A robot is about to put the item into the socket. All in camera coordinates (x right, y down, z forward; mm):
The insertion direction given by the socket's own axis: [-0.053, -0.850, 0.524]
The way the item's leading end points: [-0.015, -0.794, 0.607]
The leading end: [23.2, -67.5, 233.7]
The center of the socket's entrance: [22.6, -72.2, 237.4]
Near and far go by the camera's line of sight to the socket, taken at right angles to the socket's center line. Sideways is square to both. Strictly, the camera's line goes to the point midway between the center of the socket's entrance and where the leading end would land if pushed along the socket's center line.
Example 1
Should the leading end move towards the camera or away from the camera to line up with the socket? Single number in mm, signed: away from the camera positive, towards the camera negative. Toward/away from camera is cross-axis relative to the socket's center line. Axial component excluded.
+0.6
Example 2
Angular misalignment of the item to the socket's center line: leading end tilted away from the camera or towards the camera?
Away
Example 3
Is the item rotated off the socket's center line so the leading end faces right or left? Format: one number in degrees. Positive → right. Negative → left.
+1.0
